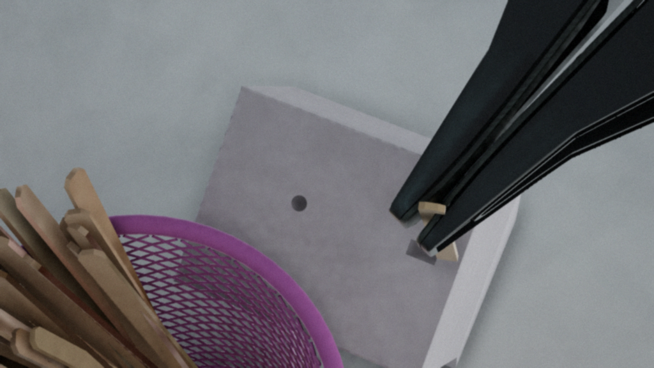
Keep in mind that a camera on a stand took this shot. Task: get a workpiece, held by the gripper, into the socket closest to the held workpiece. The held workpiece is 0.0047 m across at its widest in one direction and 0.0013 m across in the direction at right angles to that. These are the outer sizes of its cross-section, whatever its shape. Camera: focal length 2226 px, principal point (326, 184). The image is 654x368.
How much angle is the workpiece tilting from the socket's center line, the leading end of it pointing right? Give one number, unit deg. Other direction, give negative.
-9
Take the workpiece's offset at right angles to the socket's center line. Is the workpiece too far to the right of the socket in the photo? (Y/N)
Y
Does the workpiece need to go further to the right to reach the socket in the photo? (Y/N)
N
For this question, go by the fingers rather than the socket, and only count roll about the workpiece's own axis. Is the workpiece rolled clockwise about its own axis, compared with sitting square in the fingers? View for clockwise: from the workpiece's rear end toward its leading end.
no
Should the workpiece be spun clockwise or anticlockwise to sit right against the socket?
clockwise
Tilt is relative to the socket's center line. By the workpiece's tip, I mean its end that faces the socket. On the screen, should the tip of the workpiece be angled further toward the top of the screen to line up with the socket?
Yes
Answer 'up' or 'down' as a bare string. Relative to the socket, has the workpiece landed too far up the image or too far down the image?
down
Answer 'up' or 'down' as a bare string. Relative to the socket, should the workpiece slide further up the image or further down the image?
up
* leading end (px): (447, 257)
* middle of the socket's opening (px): (422, 252)
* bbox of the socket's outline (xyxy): [405, 238, 439, 265]
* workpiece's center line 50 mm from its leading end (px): (441, 237)
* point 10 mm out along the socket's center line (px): (413, 255)
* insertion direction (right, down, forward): [0.24, -0.04, 0.97]
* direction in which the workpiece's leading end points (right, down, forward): [0.08, 0.12, 0.99]
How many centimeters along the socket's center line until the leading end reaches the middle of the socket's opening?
Can't tell exactly from nearly end-on: roughly 0 to 2.7 cm. A look from the side would settle it.
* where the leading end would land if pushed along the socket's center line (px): (452, 255)
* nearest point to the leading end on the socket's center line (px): (417, 253)
